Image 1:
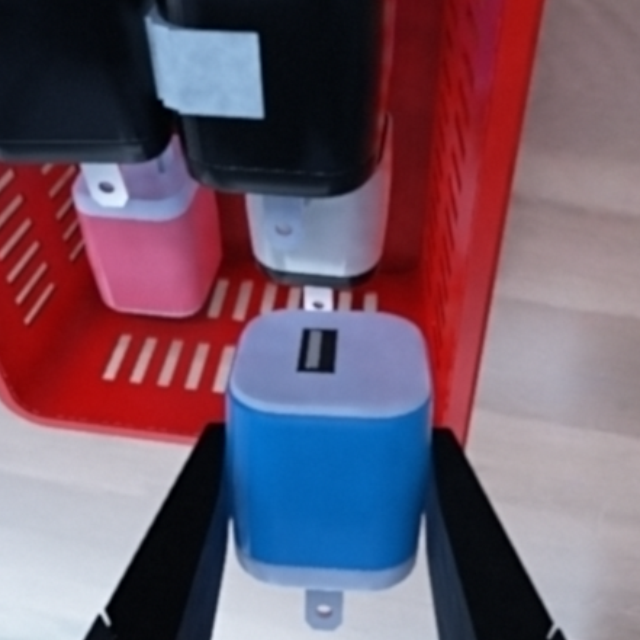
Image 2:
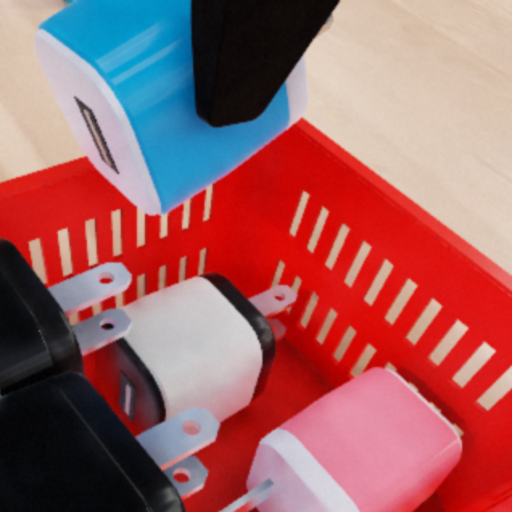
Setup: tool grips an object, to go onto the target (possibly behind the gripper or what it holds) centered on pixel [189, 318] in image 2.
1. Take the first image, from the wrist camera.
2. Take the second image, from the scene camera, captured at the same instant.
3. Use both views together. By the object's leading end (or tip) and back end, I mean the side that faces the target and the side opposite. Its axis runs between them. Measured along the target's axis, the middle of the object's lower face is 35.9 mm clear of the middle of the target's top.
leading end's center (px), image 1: (333, 389)
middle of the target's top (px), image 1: (309, 236)
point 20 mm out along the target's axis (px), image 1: (291, 305)
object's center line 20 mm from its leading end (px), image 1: (327, 461)
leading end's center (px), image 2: (193, 149)
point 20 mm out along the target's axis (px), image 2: (200, 251)
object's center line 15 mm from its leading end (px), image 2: (176, 80)
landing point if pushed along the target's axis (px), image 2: (176, 282)
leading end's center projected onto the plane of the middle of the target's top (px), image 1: (358, 254)
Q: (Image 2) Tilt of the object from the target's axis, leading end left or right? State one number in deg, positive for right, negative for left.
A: 17
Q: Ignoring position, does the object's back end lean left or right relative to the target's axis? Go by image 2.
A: left
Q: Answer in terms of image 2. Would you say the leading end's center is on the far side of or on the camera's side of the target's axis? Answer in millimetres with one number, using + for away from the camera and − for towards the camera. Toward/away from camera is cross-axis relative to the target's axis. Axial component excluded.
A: 10.2
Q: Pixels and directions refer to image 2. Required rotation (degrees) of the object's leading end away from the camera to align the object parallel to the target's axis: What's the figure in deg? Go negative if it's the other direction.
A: -7
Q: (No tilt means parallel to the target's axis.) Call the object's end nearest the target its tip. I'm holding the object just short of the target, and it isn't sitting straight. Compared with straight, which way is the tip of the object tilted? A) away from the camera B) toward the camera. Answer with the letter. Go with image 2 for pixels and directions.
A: A
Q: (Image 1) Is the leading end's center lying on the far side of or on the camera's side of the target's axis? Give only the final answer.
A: far side
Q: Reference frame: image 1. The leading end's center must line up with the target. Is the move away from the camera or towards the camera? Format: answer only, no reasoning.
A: towards
